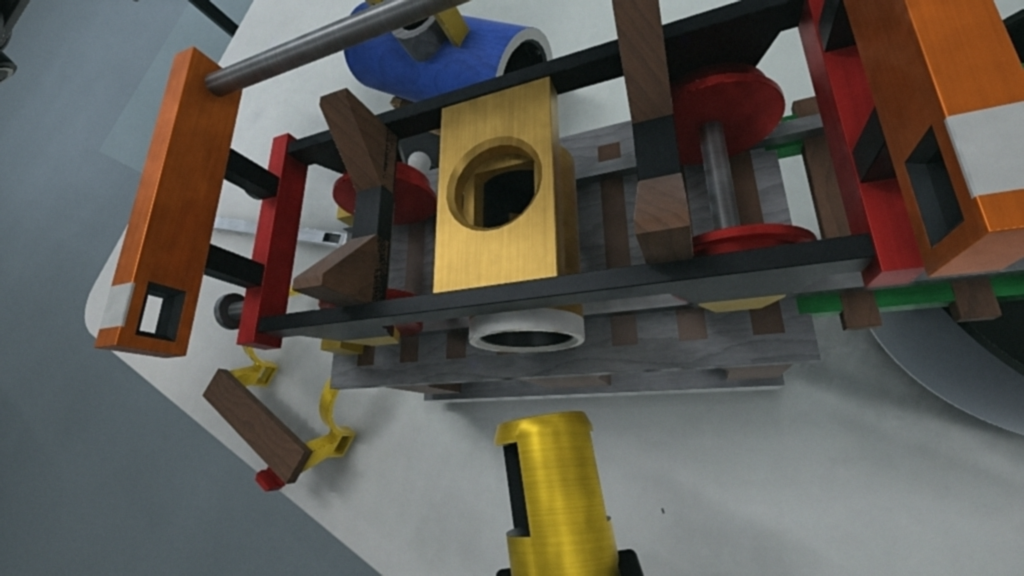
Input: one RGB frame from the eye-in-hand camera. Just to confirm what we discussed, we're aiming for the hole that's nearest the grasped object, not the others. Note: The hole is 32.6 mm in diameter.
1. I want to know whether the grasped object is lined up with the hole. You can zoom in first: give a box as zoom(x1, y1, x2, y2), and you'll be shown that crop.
zoom(410, 216, 770, 576)
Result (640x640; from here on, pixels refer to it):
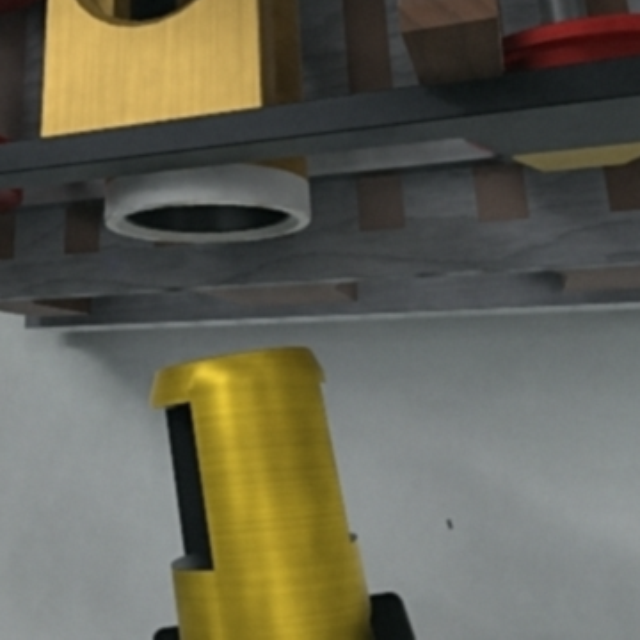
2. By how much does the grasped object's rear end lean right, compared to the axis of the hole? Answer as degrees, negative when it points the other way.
8
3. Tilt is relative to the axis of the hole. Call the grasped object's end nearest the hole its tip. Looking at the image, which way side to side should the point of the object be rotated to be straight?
Right
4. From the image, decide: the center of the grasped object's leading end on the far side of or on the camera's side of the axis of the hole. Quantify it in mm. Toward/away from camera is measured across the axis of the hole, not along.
camera's side, 5.4 mm
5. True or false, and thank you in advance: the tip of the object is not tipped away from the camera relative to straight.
False
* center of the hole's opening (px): (206, 222)
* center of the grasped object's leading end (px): (232, 360)
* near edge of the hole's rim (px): (205, 204)
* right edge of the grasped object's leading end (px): (312, 347)
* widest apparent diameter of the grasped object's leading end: 161 px
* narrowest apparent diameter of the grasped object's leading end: 12 px
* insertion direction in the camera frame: [-0.01, -0.95, 0.30]
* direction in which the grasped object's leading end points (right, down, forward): [-0.15, -0.93, 0.34]
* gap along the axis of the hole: 26.6 mm
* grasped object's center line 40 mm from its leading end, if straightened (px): (240, 605)
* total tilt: 8°
